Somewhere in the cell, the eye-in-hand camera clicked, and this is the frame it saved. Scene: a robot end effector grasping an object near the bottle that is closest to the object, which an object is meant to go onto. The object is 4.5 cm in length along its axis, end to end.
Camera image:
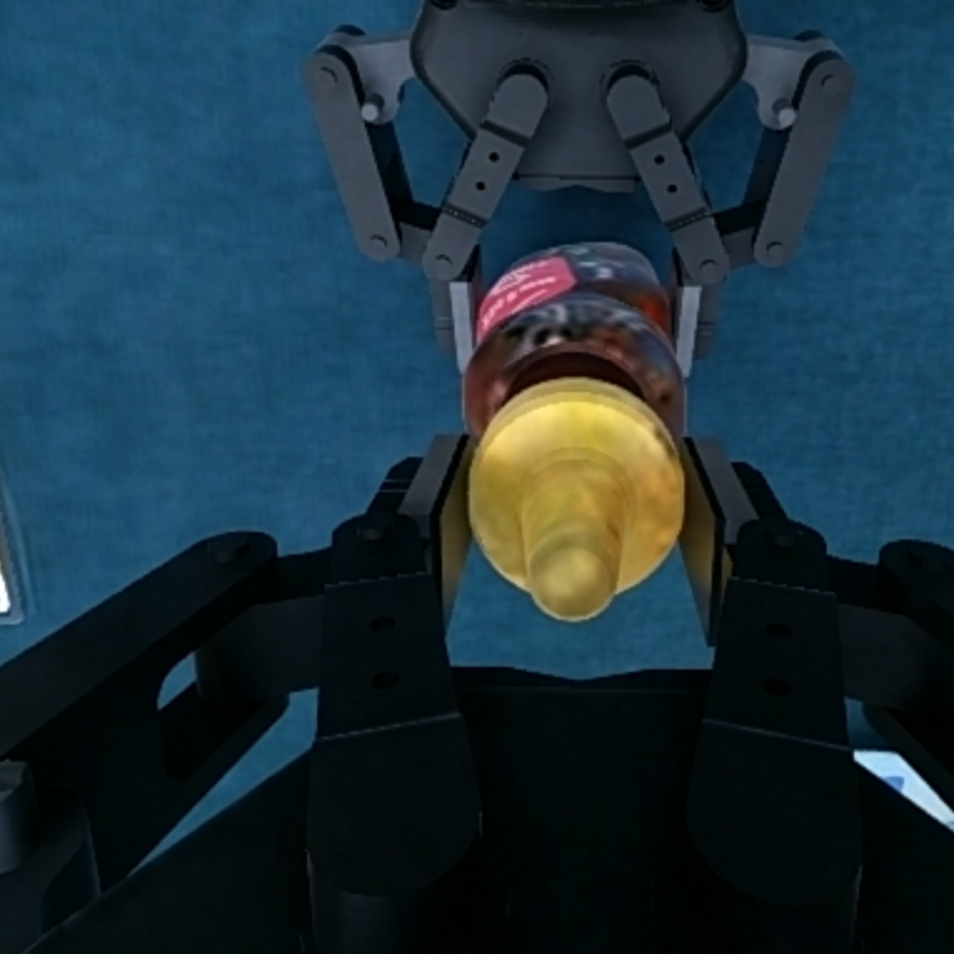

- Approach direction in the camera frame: [0.01, -0.26, 0.97]
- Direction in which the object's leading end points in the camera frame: [0.01, -0.13, 0.99]
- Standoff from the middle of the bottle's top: 19.2 mm
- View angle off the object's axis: 17.9°
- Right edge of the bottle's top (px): [654, 439]
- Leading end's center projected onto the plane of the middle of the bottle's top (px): [576, 439]
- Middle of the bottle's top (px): [573, 439]
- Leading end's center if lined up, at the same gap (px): [573, 475]
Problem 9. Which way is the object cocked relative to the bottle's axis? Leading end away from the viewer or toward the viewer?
Away
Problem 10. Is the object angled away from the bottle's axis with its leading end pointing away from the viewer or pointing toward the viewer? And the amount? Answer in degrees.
7.5° away
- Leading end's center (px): [576, 476]
